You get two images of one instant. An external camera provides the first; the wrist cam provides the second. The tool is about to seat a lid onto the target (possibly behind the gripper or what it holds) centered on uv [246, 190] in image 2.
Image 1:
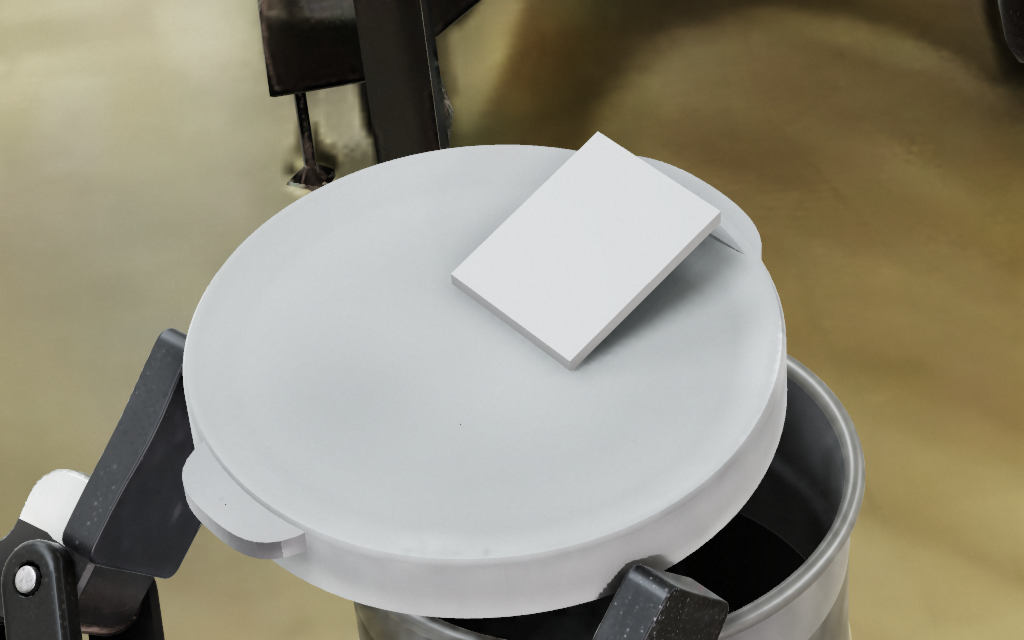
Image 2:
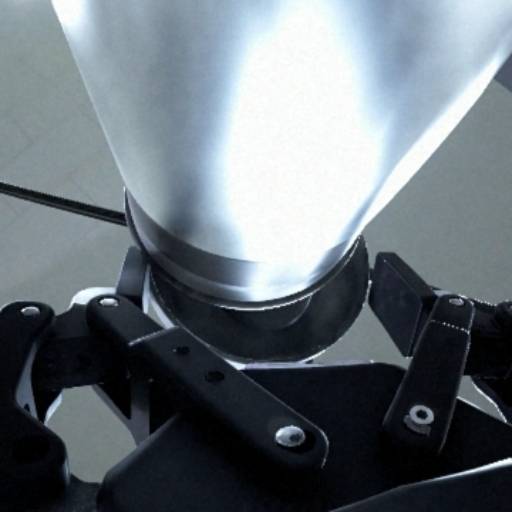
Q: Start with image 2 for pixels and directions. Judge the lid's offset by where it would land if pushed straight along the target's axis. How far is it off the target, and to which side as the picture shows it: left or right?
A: 10.5 mm to the right
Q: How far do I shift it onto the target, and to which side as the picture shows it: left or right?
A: 10.5 mm to the left
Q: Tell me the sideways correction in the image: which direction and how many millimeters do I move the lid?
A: Left, 10.5 mm
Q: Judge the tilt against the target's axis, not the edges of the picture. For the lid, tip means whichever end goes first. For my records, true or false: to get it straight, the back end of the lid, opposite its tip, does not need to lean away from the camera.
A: False
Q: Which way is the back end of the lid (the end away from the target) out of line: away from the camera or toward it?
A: Toward it
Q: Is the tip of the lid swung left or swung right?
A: It's swung right.
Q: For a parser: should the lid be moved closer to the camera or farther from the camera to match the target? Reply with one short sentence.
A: It should be moved farther from the camera.
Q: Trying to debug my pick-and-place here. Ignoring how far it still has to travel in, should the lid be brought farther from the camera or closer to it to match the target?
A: Farther
